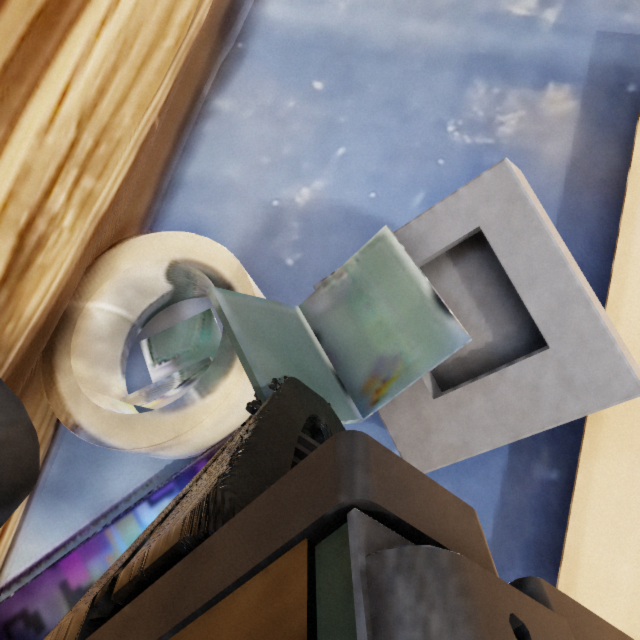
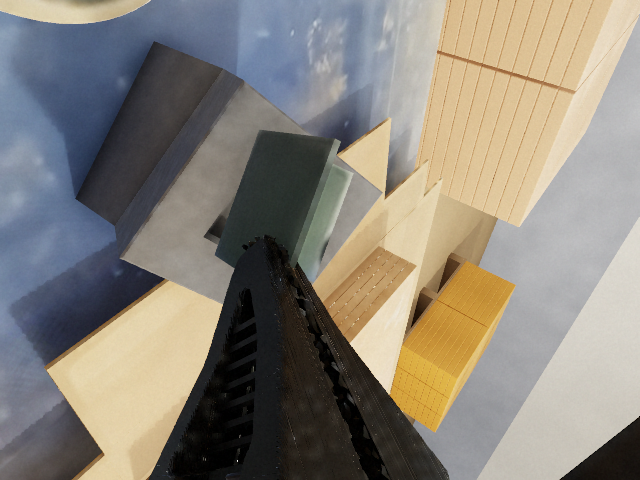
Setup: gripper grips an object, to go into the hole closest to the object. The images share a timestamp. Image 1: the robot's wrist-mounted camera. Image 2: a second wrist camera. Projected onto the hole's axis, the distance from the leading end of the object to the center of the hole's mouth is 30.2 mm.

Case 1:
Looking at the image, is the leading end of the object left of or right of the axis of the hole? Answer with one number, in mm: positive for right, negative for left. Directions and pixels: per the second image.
-5.0
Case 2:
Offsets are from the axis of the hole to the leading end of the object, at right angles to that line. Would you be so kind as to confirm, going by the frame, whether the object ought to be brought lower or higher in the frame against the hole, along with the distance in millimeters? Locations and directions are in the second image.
Lower, 16.5 mm
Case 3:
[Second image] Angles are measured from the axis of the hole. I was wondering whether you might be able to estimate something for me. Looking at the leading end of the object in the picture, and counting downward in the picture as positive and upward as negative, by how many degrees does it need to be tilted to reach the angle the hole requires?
-9°
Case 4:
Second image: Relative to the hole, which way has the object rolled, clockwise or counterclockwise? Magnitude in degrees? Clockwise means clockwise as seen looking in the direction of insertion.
Counterclockwise, 11°
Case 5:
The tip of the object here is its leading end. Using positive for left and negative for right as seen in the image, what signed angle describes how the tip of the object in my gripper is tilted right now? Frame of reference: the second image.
11°
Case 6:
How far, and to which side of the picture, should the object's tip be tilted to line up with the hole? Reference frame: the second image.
11° to the right
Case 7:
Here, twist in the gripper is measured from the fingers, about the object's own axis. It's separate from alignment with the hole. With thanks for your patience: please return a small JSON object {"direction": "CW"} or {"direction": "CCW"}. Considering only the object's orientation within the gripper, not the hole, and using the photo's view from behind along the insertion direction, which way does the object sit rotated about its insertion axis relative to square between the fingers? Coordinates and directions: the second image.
{"direction": "CW"}
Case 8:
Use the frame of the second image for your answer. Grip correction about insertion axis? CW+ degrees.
-2°
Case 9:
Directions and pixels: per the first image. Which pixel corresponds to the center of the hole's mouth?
[455, 316]
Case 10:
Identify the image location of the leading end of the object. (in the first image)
[375, 323]
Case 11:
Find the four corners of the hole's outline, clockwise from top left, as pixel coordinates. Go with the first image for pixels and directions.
[374, 289], [479, 226], [549, 348], [433, 399]
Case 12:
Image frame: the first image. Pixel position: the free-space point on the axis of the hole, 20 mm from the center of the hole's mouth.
[438, 324]
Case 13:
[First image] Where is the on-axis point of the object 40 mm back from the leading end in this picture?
[300, 306]
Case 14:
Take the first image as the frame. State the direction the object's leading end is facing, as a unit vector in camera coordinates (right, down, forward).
[0.56, 0.12, 0.82]
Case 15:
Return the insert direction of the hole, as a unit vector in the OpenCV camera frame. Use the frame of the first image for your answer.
[0.50, -0.12, 0.86]
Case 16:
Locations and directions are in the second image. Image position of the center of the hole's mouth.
[275, 217]
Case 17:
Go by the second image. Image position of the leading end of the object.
[287, 210]
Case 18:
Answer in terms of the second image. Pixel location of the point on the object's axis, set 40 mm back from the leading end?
[355, 236]
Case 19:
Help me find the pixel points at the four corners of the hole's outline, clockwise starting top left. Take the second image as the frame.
[268, 147], [340, 200], [281, 278], [203, 237]
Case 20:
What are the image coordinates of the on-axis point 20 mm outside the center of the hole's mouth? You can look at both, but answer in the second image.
[291, 236]
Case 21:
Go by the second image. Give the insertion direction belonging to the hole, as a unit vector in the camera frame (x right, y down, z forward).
[-0.40, -0.42, 0.81]
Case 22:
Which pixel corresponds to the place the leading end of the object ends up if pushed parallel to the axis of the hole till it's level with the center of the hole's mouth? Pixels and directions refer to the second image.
[261, 183]
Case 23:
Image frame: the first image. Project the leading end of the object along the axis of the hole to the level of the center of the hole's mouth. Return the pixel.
[408, 312]
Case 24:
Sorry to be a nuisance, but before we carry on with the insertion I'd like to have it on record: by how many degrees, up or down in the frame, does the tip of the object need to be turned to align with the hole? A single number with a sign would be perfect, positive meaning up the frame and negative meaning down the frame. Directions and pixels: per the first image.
+14°
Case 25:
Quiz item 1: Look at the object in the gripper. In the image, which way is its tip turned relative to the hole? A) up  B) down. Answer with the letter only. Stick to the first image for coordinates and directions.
B
